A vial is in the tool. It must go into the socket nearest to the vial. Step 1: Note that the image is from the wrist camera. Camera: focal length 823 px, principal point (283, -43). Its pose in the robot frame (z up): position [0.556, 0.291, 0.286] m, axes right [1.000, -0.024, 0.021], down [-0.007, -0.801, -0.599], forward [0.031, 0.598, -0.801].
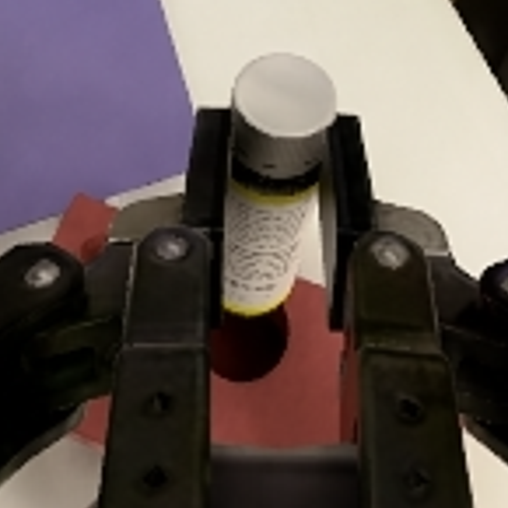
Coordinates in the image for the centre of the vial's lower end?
(248, 273)

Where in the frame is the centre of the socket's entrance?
(242, 330)

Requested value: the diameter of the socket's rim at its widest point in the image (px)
101 px

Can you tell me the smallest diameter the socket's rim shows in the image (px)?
92 px

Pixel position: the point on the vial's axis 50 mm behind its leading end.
(269, 171)

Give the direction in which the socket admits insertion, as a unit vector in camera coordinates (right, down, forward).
[-0.02, 0.60, 0.80]

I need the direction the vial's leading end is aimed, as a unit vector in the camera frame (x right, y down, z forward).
[-0.12, 0.72, 0.69]

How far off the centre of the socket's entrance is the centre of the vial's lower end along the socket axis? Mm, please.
Hard to tell from nearly end-on: about 4 to 30 mm. A look from the side would settle it.

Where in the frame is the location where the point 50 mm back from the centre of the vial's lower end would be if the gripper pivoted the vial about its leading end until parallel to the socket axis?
(245, 205)

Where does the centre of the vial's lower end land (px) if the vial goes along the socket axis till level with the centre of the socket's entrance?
(249, 294)

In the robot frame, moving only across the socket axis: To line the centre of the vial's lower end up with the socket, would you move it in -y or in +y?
-y

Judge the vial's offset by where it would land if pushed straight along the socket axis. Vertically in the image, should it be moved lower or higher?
Lower

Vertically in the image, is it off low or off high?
High

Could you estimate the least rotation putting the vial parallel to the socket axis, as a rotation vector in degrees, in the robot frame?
[9, -6, 0]

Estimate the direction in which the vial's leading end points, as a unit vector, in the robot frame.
[-0.11, -0.16, -0.98]

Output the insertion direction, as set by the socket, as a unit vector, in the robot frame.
[0.00, 0.00, -1.00]

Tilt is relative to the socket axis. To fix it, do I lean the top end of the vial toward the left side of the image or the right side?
Left side

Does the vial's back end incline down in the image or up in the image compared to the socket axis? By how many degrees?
up, 9.3 degrees

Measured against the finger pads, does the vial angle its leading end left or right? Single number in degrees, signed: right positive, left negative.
-4.3
